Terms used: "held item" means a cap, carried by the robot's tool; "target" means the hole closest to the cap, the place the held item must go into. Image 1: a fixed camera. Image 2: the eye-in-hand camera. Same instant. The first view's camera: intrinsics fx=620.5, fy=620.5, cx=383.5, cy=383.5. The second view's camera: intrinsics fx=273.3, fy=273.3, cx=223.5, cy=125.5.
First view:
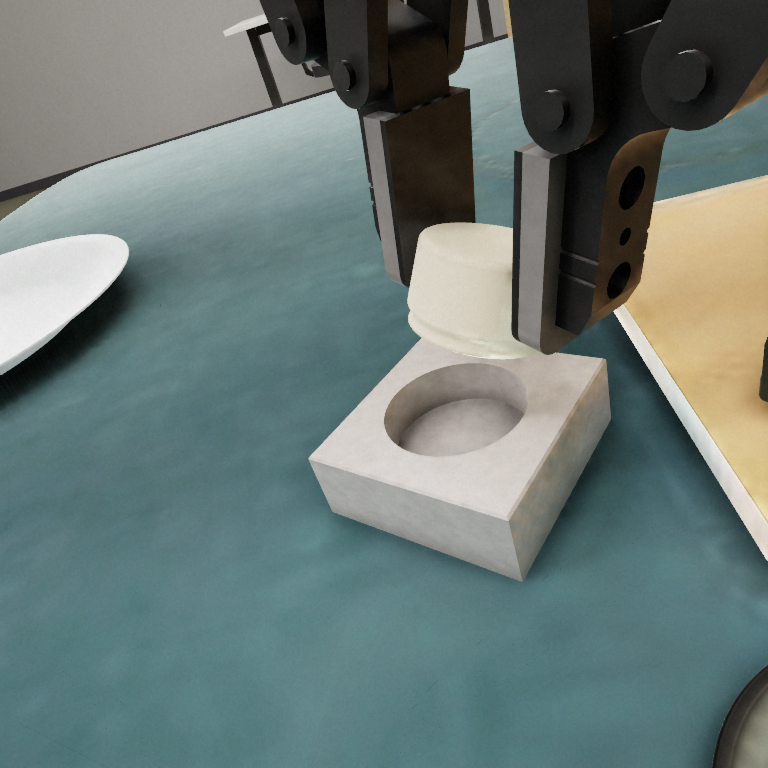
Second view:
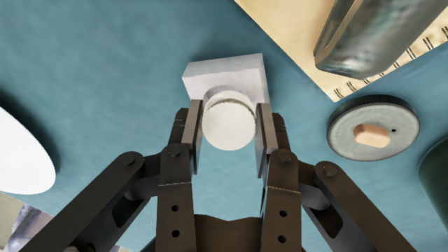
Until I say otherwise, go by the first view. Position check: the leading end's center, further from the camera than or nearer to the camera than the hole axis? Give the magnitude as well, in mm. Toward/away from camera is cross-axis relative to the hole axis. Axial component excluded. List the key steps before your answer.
The first view: leading end at (477, 328), hole at (454, 405)
The second view: leading end at (229, 114), hole at (226, 105)
Let g be the gap along the axis, d the offset away from the first view's camera, and s the offset to the right in the first view
s ≈ 8.9 mm
In the first view it looks 14.9 mm out along the axis: 0.8 g + 0.6 d - 0.02 s = 14.9
In the second view it looks 2.6 mm across the axis (right is positive): -0.88 d + 0.48 s = 2.6
Solving: g = 17.4 mm, d = 1.9 mm
Answer: 1.9 mm further
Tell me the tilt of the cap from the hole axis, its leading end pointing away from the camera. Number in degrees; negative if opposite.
-6
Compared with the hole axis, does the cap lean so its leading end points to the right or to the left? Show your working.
Leading end at (477, 328)
10 mm back along its center line: (485, 283)
If it were straight, that would be at (468, 287)
The difference has a component of 17.9 px to the right
At about 4.94 px/mm, that's 17.9 / 4.94 = 3.6 mm
Its tail end leans asin(3.6 / 10) = 21° that way, so its leading end points to the left
Answer: left
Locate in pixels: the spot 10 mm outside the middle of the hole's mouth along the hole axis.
(444, 370)
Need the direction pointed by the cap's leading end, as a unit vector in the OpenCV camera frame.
[-0.10, 0.87, 0.48]
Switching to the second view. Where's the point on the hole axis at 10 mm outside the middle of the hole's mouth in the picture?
(224, 115)
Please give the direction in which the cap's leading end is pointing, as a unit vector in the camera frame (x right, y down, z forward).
[0.01, -0.41, 0.91]
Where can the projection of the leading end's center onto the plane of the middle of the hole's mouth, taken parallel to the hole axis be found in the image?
(233, 96)
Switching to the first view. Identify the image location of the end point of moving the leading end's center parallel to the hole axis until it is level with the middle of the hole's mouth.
(491, 392)
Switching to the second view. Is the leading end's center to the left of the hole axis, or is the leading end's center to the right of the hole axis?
right
